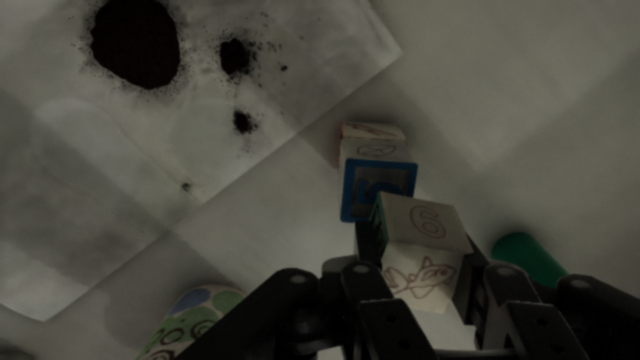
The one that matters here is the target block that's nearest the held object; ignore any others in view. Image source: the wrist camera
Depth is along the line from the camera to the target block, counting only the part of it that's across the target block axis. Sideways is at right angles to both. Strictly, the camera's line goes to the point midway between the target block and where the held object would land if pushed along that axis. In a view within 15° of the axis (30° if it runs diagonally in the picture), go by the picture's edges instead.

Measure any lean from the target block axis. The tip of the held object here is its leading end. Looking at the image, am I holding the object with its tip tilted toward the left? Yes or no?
No

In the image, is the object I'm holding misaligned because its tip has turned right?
Yes

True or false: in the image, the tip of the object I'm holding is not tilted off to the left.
True

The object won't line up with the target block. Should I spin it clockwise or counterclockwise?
Spin it 8.4° counterclockwise.

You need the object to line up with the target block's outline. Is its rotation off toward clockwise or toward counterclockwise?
It's off toward clockwise.

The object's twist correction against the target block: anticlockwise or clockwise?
The twist correction is anticlockwise.

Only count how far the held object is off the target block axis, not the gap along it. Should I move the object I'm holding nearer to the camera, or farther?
I should move it nearer.

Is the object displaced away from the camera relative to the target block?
Yes

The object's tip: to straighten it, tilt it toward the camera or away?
Away, by 8.3°.

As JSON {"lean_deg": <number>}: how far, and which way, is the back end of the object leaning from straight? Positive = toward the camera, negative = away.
{"lean_deg": -8.3}

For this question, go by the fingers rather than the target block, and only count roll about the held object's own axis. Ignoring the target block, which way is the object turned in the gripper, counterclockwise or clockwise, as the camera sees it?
It's turned clockwise in the gripper.

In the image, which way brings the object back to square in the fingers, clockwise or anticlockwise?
anticlockwise

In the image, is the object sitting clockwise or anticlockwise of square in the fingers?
clockwise

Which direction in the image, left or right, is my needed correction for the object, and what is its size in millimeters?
Left, 6 mm

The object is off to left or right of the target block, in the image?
Right
